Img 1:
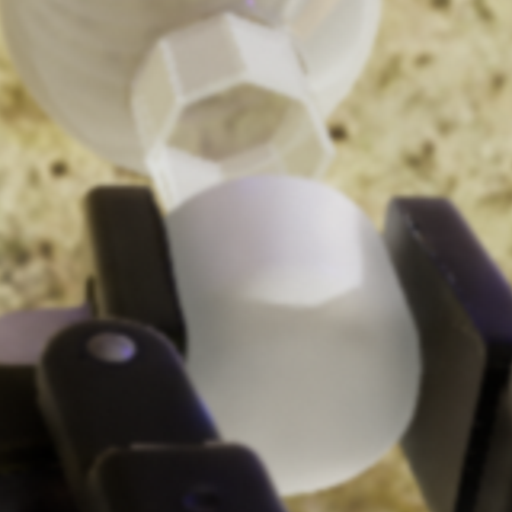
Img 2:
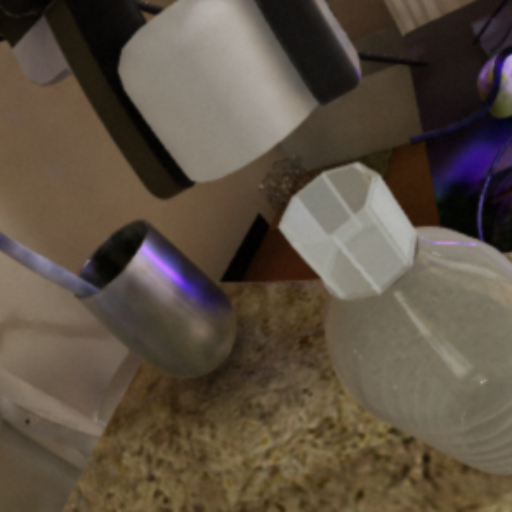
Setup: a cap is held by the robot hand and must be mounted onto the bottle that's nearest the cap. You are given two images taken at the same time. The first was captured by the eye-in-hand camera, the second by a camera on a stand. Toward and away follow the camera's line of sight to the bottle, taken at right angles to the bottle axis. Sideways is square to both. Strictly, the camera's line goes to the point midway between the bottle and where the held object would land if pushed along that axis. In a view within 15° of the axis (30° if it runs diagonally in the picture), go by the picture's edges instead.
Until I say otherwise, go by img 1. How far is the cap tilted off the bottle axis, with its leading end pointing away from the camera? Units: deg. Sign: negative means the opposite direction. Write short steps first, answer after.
If it were straight, the cap would be seen about 33° from end-on
It's seen about 33° from end-on
Its back end leans 33 - 33 = 0°
Answer: 0
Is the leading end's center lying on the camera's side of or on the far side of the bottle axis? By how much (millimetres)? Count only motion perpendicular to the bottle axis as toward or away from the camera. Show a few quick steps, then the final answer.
Img 1: leading end at [259, 286], bottle at [240, 158]
Img 2: leading end at [255, 125], bottle at [326, 201]
Let g be the gap along the axis, d the offset away from img 1's camera, and s the offset to the right in img 1
s ≈ -2.4 mm
In img 1 it looks 14.3 mm out along the axis: 0.48 g + 0.88 d + 0.01 s = 14.3
In img 2 it looks 17.1 mm out along the axis: 0.86 g - 0.51 d + 0.02 s = 17.1
Solving: g = 22.4 mm, d = 4.1 mm
Answer: far side, 4.1 mm
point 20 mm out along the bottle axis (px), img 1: [267, 240]
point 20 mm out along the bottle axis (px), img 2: [269, 122]
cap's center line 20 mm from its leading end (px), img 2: [187, 23]
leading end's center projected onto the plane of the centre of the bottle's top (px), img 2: [324, 217]
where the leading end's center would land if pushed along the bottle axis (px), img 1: [230, 191]
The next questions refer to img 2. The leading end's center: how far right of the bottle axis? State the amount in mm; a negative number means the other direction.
-2.3
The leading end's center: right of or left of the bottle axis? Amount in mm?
left, 2.3 mm
